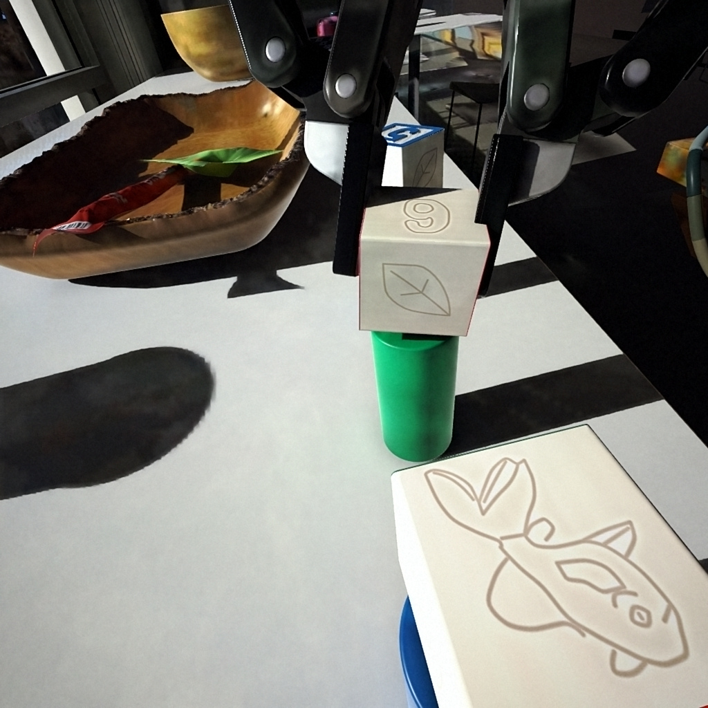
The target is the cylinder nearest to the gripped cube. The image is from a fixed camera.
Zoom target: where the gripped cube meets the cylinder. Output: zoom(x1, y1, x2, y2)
zoom(300, 150, 520, 370)
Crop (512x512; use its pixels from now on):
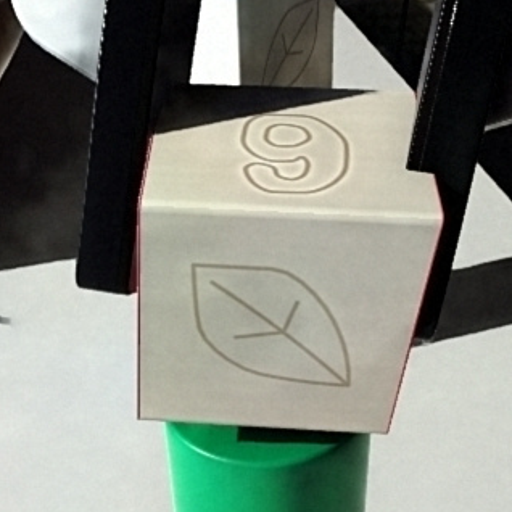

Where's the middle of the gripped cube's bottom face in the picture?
[262, 355]

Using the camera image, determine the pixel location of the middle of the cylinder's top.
[266, 393]

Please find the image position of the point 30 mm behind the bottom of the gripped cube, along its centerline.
[288, 141]

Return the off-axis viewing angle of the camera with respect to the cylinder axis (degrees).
53°

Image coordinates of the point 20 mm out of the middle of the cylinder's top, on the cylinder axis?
[264, 263]

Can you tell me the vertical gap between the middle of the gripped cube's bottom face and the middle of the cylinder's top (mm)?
6.2 mm

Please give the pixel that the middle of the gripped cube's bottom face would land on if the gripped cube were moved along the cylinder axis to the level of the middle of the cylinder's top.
[262, 392]

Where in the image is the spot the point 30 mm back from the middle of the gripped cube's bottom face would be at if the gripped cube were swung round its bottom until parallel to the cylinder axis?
[257, 134]

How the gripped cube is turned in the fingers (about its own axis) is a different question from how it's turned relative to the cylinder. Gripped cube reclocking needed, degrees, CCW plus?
-10°

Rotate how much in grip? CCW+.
-10°

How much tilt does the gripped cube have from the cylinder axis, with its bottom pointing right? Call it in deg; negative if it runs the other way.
-6

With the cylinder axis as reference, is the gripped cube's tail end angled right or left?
right

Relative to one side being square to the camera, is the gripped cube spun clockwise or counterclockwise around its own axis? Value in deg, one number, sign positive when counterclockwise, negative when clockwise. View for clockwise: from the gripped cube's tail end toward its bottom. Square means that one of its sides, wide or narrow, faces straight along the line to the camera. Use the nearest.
5

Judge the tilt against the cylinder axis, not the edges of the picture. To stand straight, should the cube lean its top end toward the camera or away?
away

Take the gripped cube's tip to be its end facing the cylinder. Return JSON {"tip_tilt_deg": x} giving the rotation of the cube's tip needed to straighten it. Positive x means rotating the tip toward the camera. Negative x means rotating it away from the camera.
{"tip_tilt_deg": 4}
